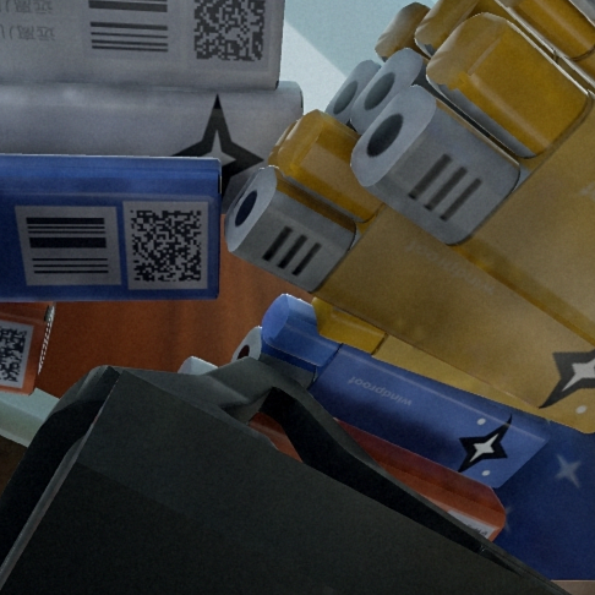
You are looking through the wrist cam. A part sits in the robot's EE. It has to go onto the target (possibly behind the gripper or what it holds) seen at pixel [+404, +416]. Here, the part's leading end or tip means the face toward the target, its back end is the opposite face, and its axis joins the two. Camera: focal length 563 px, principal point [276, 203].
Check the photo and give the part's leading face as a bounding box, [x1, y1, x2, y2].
[137, 349, 485, 549]

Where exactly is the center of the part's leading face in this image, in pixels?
[322, 459]

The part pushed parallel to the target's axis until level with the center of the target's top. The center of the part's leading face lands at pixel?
[318, 440]

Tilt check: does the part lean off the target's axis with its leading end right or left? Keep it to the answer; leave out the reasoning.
Left

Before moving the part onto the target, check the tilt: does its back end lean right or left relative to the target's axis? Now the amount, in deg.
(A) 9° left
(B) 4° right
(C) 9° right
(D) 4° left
B

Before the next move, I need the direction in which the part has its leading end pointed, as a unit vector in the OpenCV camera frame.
[-0.12, -0.29, 0.95]

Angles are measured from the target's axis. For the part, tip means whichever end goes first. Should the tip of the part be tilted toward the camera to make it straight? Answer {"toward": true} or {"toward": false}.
{"toward": true}

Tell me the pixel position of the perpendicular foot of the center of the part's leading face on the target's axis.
[411, 434]

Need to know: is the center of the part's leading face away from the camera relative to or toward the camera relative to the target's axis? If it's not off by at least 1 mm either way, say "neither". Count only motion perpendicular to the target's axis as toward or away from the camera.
neither
